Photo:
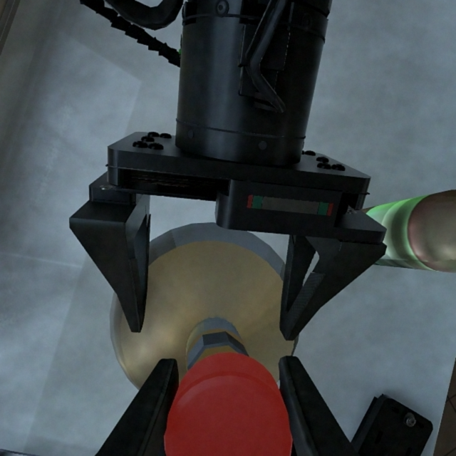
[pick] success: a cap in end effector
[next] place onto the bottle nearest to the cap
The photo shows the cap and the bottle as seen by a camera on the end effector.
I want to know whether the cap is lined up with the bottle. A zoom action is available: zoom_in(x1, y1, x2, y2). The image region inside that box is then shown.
zoom_in(80, 226, 310, 456)
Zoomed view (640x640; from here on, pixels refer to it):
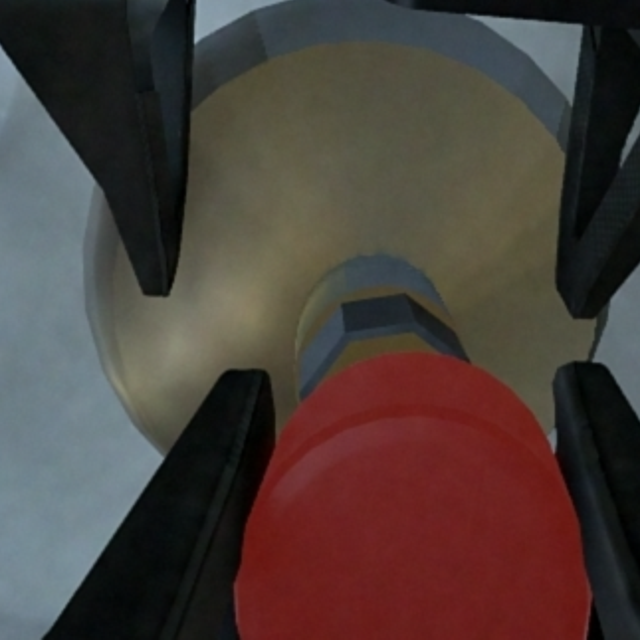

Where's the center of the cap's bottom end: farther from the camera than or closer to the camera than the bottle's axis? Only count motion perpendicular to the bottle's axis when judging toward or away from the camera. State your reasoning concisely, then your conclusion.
Leading end at (413, 496), bottle at (391, 415)
Gap along the axis ≈ 30.6 mm
Pushed straight on, it lands at (389, 393)
Its miss has a component of 21.5 px closer to the camera
Scale that way ≈ 7.13 px/mm
Offset = 21.5 / 7.13 = 3.0 mm
Answer: Closer

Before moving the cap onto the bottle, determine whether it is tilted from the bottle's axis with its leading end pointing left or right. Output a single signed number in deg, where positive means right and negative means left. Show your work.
Leading end at (413, 496)
20 mm back along its center line: (412, 600)
If it were straight, that would be at (438, 605)
The difference has a component of 24.2 px left
At about 11.6 px/mm, that's 24.2 / 11.6 = 2.1 mm
Its back end leans asin(2.1 / 20) = 6° that way, so its leading end points right
Answer: 6

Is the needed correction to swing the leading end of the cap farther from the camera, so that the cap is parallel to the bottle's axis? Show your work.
Leading end at (413, 496)
20 mm back along its center line: (412, 600)
If it were straight, that would be at (438, 605)
The difference has a component of 10.9 px closer to the camera
At about 11.68 px/mm, that's 10.9 / 11.68 = 0.9 mm
Its back end leans asin(0.9 / 20) = 3° that way, so its leading end points farther from the camera
Answer: No

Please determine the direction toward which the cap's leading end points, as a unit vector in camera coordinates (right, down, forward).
[0.00, 0.08, 1.00]

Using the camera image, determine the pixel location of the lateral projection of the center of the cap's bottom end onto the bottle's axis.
(415, 524)

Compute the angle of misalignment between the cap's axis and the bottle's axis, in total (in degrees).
7°
